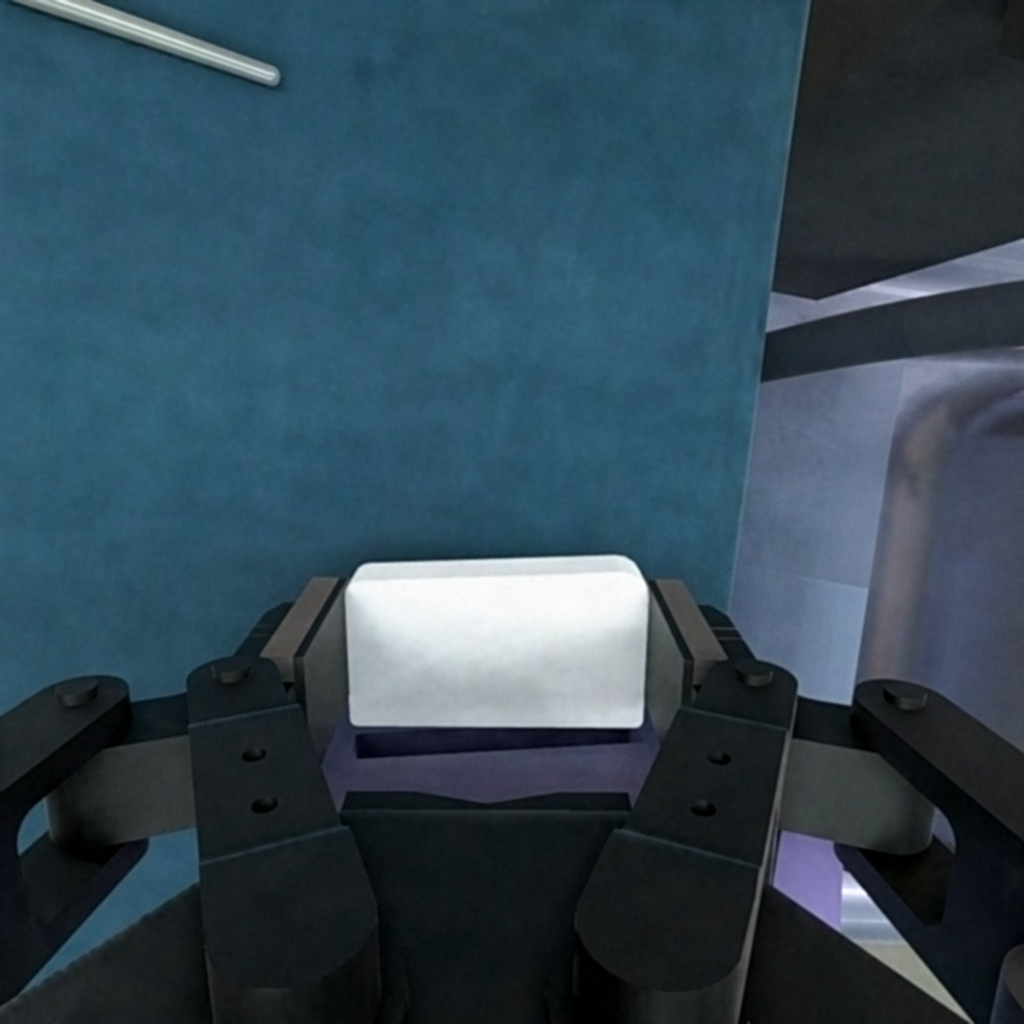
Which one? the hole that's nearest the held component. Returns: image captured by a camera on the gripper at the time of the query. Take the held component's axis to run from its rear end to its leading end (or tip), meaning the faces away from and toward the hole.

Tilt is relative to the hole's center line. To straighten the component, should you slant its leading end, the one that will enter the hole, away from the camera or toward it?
toward
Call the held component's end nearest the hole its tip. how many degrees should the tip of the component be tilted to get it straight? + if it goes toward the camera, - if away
+8.0°
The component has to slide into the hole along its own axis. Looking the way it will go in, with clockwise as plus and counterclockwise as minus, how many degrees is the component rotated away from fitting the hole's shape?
+7.4°
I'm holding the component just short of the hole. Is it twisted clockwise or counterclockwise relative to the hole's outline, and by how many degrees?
Clockwise, 7.4 degrees.
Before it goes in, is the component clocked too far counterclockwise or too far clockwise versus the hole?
clockwise
